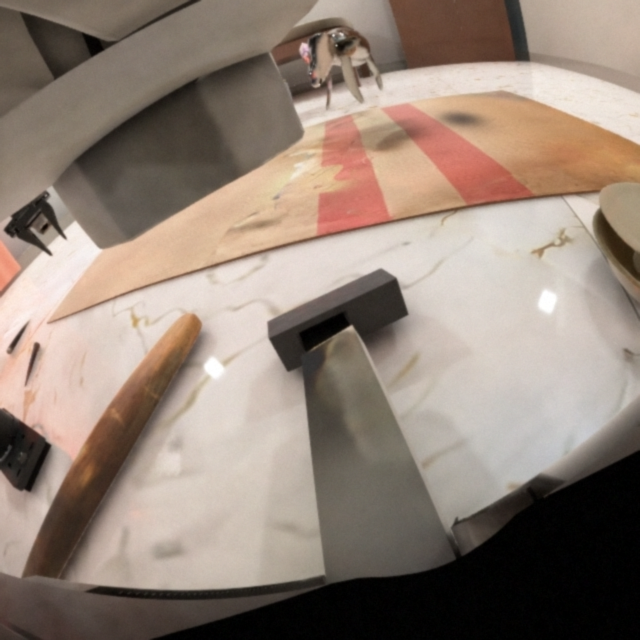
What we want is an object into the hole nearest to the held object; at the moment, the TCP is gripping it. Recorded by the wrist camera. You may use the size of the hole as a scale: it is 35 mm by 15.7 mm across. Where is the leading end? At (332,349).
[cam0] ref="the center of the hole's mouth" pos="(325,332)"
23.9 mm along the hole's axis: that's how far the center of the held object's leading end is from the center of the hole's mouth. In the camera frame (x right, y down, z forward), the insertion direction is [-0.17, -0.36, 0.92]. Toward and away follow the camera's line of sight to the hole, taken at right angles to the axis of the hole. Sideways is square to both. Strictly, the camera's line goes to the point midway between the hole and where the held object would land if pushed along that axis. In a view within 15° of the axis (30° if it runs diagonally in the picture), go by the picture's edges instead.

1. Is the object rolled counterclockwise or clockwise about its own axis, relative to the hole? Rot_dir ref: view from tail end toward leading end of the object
Counterclockwise
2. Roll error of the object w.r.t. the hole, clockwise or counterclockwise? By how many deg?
Counterclockwise, 9°
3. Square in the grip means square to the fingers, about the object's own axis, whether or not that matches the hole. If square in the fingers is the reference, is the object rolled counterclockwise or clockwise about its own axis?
Counterclockwise
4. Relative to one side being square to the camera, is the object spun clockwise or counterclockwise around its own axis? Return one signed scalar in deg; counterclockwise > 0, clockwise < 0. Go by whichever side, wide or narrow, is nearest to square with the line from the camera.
17
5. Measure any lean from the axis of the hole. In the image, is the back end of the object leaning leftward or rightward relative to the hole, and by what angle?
Leftward, 4°
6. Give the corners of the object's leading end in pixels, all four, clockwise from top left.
(300,355), (351,324), (364,343), (314,373)
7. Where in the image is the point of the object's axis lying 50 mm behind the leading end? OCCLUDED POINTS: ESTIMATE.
(347,401)
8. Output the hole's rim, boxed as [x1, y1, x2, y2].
[295, 310, 354, 353]
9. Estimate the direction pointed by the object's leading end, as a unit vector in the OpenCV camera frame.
[-0.10, -0.38, 0.92]
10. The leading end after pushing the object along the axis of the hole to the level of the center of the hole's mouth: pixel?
(324,332)
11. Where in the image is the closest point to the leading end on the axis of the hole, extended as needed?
(333,348)
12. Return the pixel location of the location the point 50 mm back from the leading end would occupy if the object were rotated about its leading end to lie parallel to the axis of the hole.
(356,399)
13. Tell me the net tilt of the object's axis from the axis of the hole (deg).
5°
